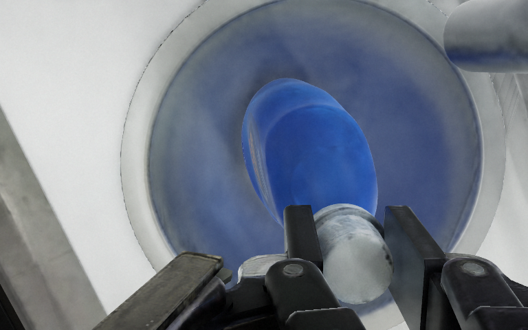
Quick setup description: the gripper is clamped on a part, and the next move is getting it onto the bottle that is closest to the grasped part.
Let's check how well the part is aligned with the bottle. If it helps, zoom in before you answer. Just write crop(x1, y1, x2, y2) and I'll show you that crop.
crop(230, 140, 420, 330)
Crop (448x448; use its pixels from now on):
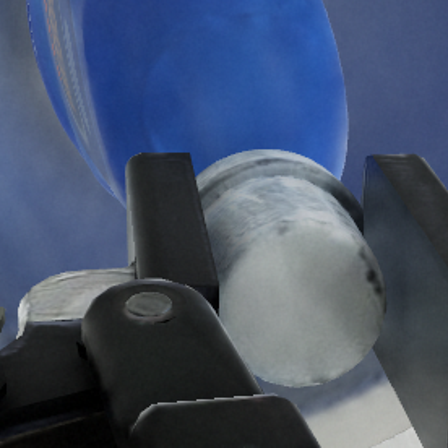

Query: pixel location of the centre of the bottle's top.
(244, 143)

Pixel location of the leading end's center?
(262, 247)

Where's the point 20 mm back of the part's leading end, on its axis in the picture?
(294, 293)

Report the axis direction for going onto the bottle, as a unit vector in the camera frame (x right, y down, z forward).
[-0.08, -0.18, 0.98]

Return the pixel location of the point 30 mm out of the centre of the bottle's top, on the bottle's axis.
(291, 200)

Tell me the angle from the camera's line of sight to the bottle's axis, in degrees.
18 degrees

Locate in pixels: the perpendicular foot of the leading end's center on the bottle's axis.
(288, 196)

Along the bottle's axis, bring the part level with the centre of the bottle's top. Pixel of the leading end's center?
(222, 187)

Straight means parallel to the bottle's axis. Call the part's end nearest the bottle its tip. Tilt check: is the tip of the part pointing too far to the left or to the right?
right

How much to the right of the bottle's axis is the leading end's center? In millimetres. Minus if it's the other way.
-3.2

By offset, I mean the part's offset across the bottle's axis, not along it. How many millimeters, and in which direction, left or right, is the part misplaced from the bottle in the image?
3.2 mm, left

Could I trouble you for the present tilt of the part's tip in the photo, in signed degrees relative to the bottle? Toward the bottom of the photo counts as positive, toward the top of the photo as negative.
+3°

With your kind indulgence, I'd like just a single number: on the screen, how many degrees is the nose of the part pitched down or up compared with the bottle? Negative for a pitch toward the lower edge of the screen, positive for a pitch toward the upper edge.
-3°

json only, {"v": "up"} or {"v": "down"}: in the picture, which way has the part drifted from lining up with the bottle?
{"v": "down"}

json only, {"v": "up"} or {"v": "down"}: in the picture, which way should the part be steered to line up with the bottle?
{"v": "up"}
